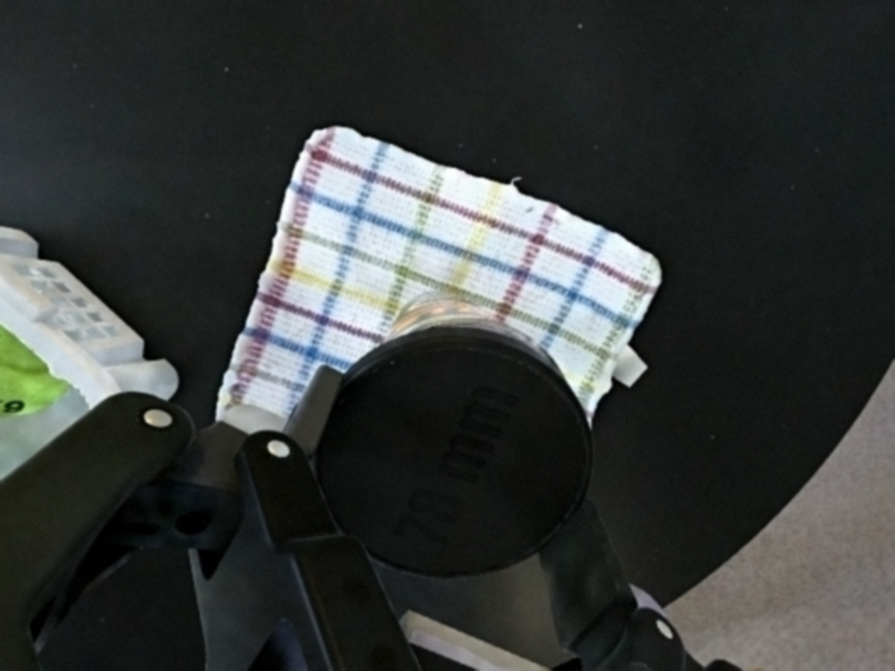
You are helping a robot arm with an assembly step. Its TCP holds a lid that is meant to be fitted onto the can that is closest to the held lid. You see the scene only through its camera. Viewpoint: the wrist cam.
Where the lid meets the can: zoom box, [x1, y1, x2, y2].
[240, 220, 680, 660]
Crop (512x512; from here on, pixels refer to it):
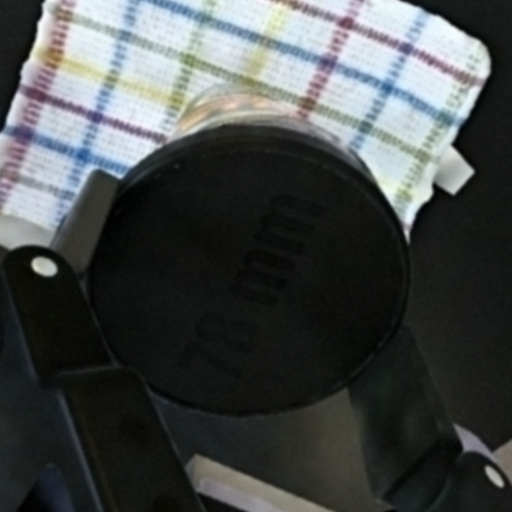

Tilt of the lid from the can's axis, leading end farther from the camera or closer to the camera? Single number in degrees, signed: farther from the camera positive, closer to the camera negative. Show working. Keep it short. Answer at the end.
Leading end at (246, 271)
10 mm back along its center line: (248, 295)
If it were straight, that would be at (249, 287)
The difference has a component of 8.0 px farther from the camera
At about 4.02 px/mm, that's 8.0 / 4.02 = 2.0 mm
Its rear end leans asin(2.0 / 10) = 12° that way, so its leading end points closer to the camera
Answer: -12

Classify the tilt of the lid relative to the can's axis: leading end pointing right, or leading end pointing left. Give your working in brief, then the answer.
Leading end at (246, 271)
10 mm back along its center line: (248, 295)
If it were straight, that would be at (249, 287)
The difference has a component of 2.6 px left
At about 4.25 px/mm, that's 2.6 / 4.25 = 0.6 mm
Its rear end leans asin(0.6 / 10) = 3° that way, so its leading end points right
Answer: right
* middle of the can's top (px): (260, 246)
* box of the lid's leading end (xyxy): [88, 124, 401, 392]
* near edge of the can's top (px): (232, 115)
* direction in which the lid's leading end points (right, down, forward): [-0.03, -0.34, 0.94]
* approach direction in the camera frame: [-0.05, -0.14, 0.99]
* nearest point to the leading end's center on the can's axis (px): (265, 267)
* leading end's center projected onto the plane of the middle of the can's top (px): (242, 249)
